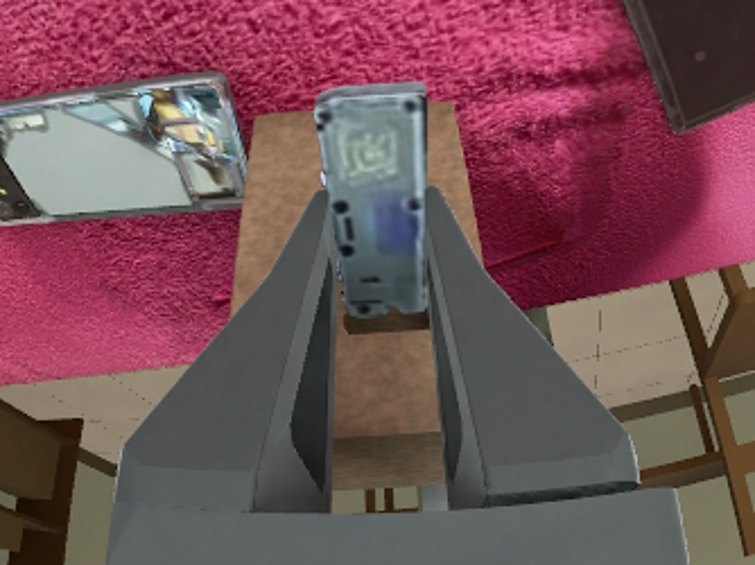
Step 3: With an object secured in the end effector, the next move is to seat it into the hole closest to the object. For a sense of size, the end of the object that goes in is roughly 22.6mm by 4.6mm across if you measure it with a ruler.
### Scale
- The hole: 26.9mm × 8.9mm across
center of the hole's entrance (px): (389, 318)
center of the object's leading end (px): (386, 311)
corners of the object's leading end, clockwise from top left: (351, 306), (420, 303), (421, 316), (351, 319)
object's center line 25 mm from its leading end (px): (380, 243)
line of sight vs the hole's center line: 30°
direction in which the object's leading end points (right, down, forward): [0.04, 0.74, 0.67]
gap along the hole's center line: 15.9 mm
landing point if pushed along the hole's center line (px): (388, 339)
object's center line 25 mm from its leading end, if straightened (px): (381, 256)
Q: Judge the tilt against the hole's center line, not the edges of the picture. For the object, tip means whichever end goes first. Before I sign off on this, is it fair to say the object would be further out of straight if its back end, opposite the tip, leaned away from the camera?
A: Yes
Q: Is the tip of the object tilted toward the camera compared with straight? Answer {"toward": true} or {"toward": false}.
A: {"toward": true}
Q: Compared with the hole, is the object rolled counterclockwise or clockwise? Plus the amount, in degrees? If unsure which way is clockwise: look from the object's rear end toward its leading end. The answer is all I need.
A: 2° clockwise
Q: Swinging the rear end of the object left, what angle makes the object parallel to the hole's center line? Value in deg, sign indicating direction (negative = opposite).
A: 0
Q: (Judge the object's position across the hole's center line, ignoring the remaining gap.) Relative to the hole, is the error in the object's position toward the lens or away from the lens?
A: Toward the lens
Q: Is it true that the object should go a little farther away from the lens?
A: Yes
